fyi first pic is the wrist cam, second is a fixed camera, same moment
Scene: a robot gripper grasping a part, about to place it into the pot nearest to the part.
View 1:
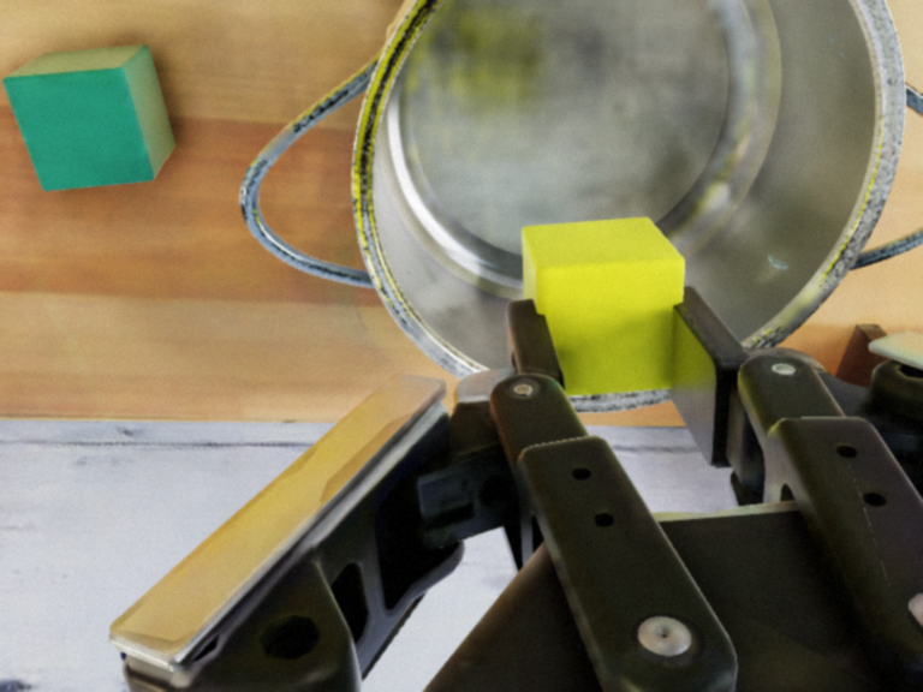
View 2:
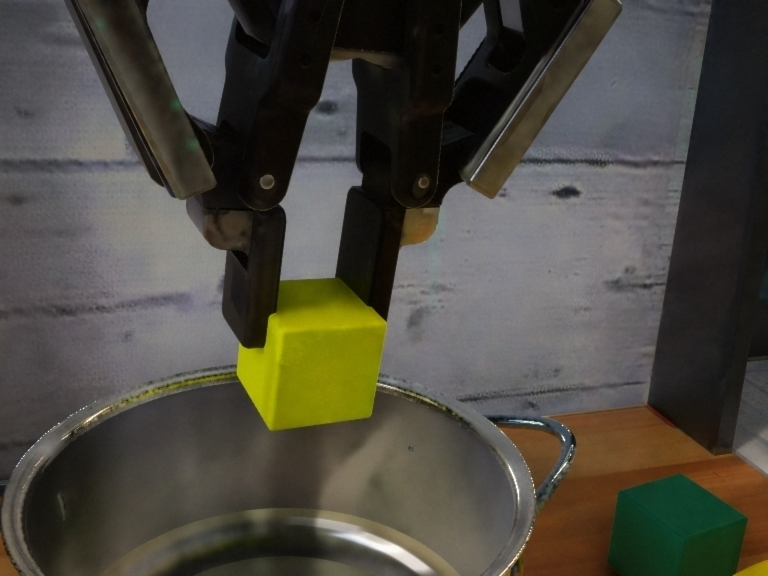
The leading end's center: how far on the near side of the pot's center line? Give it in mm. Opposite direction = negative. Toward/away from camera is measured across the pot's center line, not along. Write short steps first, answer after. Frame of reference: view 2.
View 2: leading end at (302, 396), pot at (278, 473)
View 1: leading end at (585, 280), pot at (628, 188)
Let g be the gap along the axis, d the offset away from view 2's camera, and s the offset to the right in view 2
s ≈ 5.9 mm
In view 2 it looks 20.6 mm out along the axis: 0.85 g + 0.53 d - 0.01 s = 20.6
In view 1 it looks -20.5 mm across the axis (right is positive): -0.85 d - 0.53 s = -20.5
Solving: g = 11.6 mm, d = 20.4 mm
=> -20.4
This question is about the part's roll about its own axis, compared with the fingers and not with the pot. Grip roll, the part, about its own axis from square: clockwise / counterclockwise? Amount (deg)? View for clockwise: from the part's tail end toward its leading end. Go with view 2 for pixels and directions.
0°
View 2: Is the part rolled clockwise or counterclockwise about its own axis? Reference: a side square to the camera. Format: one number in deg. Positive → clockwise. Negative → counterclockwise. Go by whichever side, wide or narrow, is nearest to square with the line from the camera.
-25
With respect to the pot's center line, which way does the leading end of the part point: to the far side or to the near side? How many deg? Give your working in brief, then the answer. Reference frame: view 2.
If it were straight, the part would be seen about 63° from end-on
It's seen about 59° from end-on
Its tail end leans 63 - 59 = 4° to the near side, so its leading end points to the far side
=> Far side, 4°
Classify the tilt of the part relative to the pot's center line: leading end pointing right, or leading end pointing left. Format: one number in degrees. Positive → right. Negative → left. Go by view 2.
-6
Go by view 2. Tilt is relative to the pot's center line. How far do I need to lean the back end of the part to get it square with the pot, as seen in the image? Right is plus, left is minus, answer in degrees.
-6°
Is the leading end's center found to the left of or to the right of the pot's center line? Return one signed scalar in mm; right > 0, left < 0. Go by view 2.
+5.9
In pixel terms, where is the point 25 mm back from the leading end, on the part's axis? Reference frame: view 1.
(606, 323)
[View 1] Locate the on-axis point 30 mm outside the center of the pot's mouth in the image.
(670, 242)
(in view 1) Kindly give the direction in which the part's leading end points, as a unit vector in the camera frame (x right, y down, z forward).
[-0.03, -0.44, 0.90]
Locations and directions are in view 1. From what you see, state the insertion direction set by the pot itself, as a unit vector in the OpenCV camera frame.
[-0.10, -0.53, 0.84]
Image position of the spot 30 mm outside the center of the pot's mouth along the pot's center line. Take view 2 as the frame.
(279, 366)
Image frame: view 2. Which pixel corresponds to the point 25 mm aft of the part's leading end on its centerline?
(313, 315)
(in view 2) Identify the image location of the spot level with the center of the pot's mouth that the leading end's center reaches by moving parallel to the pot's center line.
(301, 434)
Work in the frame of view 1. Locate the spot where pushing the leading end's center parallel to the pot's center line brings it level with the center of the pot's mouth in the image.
(574, 258)
